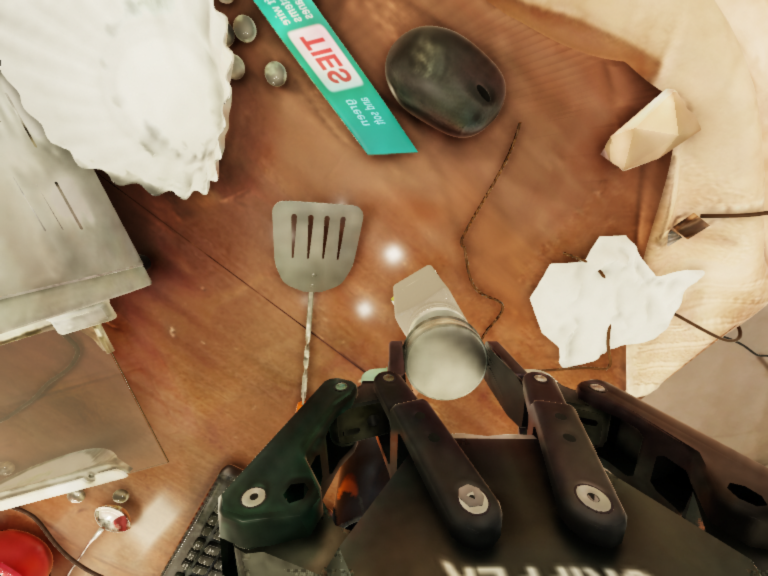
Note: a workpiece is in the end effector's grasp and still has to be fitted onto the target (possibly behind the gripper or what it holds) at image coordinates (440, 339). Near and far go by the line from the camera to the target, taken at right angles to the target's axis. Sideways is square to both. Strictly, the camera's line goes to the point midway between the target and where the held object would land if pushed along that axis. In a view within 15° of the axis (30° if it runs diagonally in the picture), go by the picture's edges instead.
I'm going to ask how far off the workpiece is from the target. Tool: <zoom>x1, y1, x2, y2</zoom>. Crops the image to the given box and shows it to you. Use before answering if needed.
<zoom>390, 280, 520, 410</zoom>
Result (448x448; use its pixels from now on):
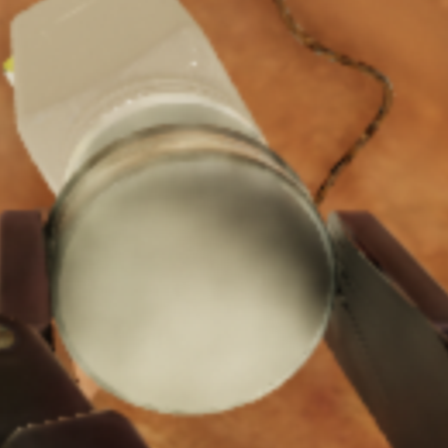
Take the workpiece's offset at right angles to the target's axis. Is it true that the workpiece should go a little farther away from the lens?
Yes
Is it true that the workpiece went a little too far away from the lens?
No
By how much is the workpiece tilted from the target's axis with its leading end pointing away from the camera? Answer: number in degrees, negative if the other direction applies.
2
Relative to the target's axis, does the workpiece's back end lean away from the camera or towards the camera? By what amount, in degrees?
towards, 2°
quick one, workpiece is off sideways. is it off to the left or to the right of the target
to the left
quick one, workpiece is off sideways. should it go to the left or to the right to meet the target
to the right
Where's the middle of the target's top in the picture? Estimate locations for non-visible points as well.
(173, 204)
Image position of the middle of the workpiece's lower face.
(180, 255)
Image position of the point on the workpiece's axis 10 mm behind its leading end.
(192, 285)
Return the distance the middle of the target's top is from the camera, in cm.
18.7 cm
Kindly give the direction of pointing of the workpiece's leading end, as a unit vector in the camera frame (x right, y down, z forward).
[0.01, -0.22, 0.98]
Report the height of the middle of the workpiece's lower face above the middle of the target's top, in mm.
21.2 mm
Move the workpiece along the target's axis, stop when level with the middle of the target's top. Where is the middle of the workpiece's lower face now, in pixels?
(157, 198)
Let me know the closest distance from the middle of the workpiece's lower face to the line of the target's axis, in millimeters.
3.1 mm
